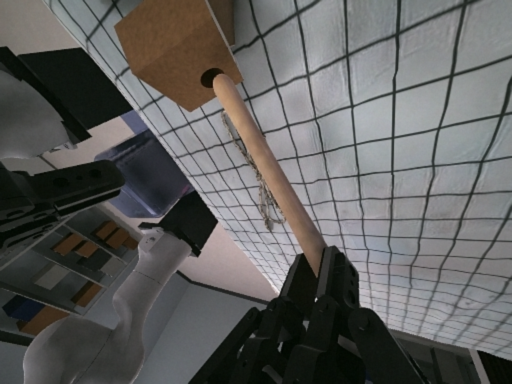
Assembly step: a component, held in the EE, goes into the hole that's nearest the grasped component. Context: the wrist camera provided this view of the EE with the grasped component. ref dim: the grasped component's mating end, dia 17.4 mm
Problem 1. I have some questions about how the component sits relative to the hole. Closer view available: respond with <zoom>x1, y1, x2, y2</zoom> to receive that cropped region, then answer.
<zoom>130, 10, 280, 160</zoom>
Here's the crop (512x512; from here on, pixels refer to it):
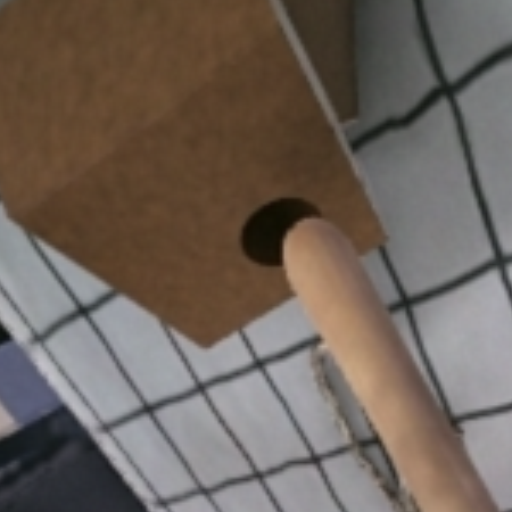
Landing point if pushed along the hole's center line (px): [284, 185]
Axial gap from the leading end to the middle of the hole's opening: 14.8 mm
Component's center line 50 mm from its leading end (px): [403, 411]
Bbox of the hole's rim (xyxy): [240, 197, 323, 266]

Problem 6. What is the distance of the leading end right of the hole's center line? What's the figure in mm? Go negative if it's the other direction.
5.1

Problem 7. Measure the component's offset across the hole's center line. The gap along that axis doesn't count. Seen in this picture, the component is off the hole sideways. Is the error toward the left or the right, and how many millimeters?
Toward the right, 5.1 mm
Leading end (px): [307, 240]
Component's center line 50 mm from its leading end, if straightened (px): [385, 427]

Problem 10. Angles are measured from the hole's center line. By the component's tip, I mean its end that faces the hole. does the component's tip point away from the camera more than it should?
yes

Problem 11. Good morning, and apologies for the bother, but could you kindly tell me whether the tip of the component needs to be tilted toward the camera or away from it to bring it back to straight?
Toward
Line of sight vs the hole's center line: 52.5 deg
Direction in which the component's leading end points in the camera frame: [-0.47, -0.87, 0.12]

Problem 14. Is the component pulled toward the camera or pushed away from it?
pulled
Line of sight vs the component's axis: 49.9 deg
